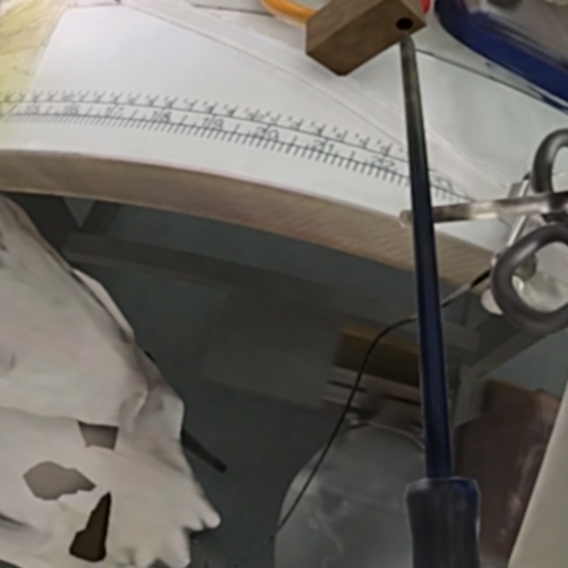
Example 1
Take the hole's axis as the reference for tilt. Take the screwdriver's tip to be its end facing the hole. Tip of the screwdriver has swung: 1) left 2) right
2
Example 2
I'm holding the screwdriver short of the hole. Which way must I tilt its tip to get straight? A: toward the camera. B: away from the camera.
A
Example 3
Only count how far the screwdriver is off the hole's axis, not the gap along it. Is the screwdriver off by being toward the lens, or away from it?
Away from the lens, 3.5 mm.
